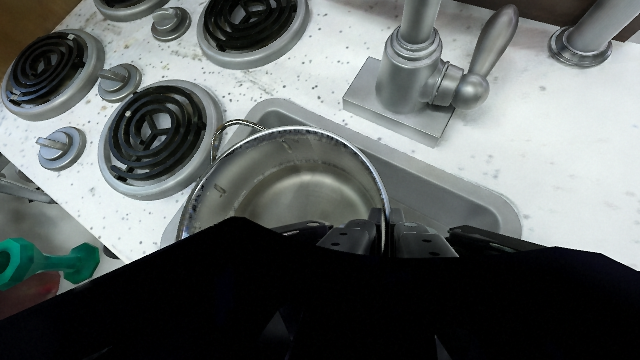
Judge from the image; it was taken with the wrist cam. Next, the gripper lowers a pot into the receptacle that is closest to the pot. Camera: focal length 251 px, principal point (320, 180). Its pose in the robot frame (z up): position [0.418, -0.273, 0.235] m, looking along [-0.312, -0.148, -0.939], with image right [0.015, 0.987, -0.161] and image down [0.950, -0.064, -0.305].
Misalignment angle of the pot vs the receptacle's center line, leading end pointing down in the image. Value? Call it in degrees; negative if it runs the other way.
4.5
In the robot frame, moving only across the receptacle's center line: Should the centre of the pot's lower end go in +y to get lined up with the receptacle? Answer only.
Yes
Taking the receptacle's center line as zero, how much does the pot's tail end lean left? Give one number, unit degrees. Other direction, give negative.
4.7
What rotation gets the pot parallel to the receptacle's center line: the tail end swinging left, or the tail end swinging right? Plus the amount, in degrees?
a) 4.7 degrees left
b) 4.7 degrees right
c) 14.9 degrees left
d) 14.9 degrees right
b
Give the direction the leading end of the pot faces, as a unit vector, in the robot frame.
[0.08, 0.08, -0.99]
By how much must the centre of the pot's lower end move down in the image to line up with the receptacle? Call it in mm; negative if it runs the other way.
-5.6
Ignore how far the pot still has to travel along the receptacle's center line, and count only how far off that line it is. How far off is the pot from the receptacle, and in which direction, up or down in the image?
5.6 mm down
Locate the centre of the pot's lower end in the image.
(305, 239)
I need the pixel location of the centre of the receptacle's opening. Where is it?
(323, 232)
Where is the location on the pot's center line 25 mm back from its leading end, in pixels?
(295, 233)
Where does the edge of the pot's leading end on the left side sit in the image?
(246, 240)
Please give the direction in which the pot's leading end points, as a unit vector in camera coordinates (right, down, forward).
[0.24, 0.37, 0.90]
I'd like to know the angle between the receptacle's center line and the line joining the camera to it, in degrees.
10.4
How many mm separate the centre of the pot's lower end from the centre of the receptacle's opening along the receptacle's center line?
Unclear from nearly end-on: roughly 0 to 20 mm. A look from the side would help.
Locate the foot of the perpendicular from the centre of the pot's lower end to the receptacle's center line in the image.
(322, 231)
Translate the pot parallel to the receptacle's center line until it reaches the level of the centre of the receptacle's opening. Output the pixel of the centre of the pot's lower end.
(307, 239)
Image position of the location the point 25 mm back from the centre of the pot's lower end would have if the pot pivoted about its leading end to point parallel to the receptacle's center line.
(298, 236)
